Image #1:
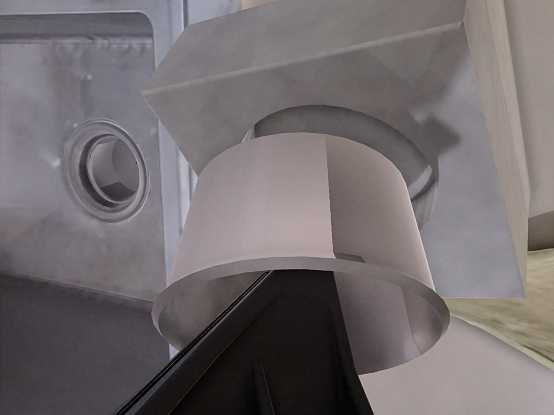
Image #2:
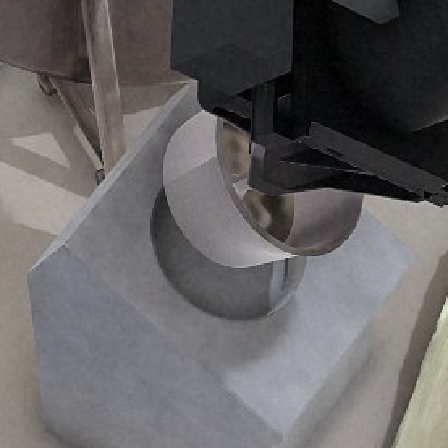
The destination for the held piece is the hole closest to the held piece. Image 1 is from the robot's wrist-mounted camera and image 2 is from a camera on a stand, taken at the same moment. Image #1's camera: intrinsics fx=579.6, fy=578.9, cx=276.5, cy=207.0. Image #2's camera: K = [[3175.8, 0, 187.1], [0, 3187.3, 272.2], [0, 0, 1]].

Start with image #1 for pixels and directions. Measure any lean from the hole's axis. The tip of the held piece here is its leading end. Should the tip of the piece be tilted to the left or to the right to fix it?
The tip should be tilted to the right.
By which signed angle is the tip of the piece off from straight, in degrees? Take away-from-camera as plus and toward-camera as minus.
-4°
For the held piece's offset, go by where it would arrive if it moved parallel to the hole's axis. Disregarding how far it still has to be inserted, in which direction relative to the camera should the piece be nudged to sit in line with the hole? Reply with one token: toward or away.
away
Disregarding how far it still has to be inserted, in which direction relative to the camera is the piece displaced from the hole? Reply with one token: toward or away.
toward
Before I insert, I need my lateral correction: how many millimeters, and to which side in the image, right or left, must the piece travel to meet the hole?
7.3 mm, right
